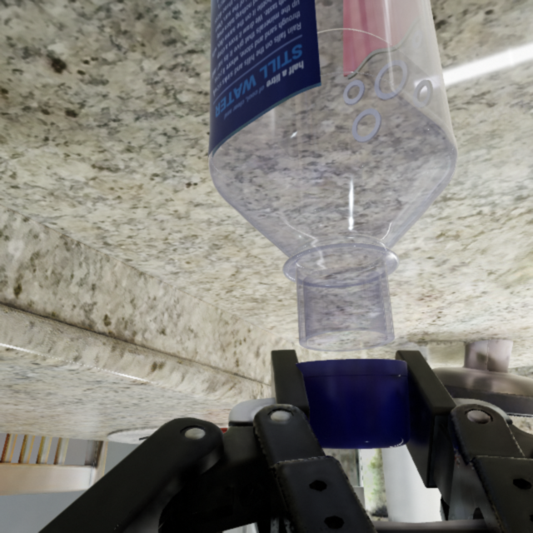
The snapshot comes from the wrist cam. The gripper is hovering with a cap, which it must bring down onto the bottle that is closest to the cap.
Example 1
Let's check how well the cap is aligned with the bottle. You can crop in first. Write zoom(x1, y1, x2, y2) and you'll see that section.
zoom(260, 250, 470, 460)
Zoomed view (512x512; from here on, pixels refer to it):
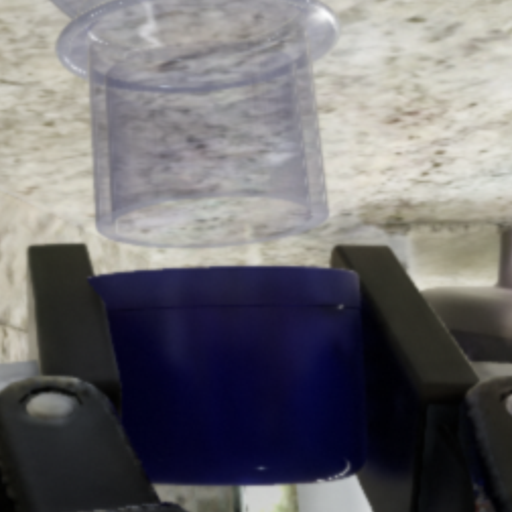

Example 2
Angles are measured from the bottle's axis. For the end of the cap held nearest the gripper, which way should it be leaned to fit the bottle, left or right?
right

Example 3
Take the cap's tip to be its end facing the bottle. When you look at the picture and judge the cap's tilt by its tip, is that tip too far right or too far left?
The tip is too far right.

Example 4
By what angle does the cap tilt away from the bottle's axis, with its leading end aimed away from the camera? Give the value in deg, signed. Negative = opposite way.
-7

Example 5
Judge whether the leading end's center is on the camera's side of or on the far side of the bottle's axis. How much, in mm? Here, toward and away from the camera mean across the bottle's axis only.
far side, 10.1 mm
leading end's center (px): (218, 276)
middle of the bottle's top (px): (211, 222)
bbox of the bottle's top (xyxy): [96, 191, 329, 248]
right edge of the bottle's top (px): (330, 214)
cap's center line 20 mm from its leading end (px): (227, 459)
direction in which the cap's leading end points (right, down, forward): [-0.01, -0.97, 0.24]
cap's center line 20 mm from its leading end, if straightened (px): (233, 458)
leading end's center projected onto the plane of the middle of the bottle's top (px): (215, 242)
